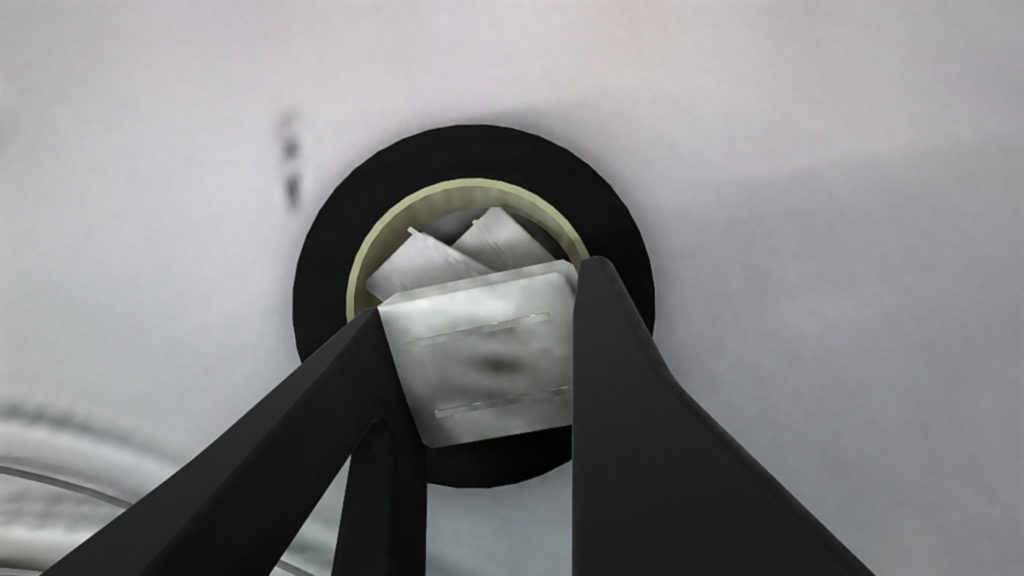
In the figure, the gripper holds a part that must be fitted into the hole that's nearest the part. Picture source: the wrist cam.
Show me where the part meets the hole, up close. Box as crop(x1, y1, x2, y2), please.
crop(300, 96, 780, 576)
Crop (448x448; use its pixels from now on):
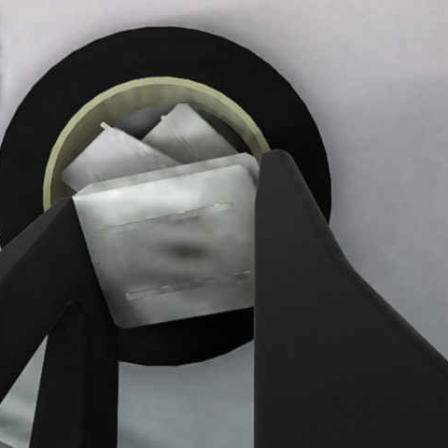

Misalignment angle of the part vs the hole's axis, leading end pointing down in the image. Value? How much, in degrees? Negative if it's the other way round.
-17

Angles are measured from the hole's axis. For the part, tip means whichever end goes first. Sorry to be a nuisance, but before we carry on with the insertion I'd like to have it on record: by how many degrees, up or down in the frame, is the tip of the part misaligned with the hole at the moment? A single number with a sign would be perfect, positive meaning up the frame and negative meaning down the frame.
+17°

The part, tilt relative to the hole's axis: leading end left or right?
Right

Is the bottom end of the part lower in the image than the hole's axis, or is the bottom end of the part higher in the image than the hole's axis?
Lower

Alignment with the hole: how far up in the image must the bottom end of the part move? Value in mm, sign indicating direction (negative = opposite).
6

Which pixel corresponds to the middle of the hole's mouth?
(160, 194)

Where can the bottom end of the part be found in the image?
(194, 229)

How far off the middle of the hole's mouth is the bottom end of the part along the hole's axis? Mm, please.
Unclear when looking along the axis: about 6 to 17 mm. A side view would settle it.

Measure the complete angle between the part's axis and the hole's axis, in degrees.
19
